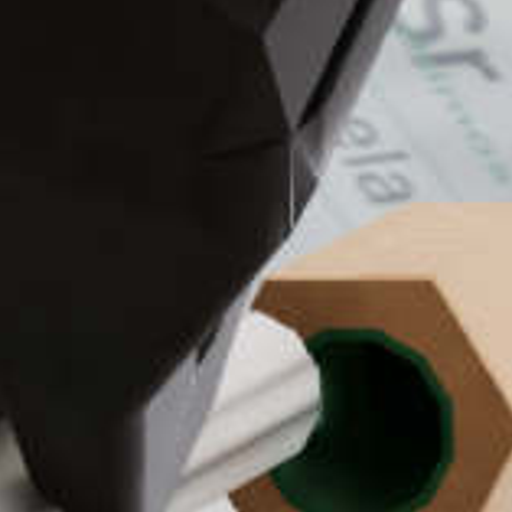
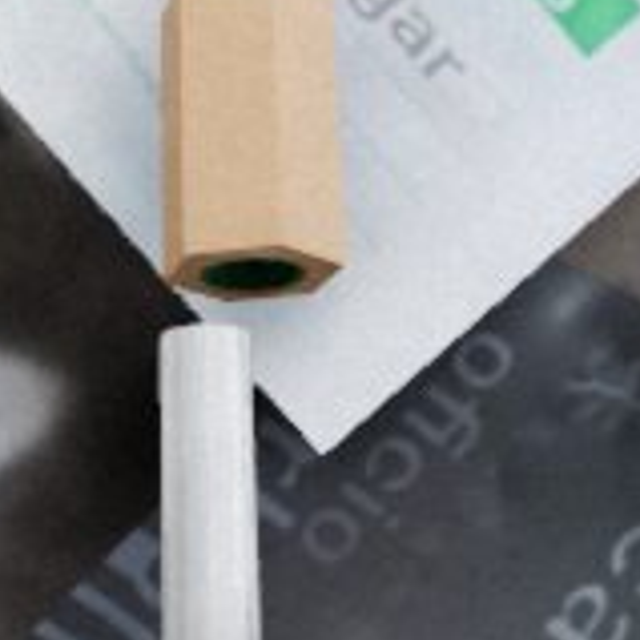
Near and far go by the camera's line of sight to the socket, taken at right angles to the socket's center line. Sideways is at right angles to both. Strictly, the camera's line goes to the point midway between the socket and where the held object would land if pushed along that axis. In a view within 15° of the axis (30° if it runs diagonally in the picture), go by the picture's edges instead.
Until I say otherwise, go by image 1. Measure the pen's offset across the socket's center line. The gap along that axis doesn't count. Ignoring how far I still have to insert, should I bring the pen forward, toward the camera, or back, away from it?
I should bring it forward.
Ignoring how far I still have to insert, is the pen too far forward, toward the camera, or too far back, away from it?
It's too far back.
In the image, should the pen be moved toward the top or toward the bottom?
Bottom
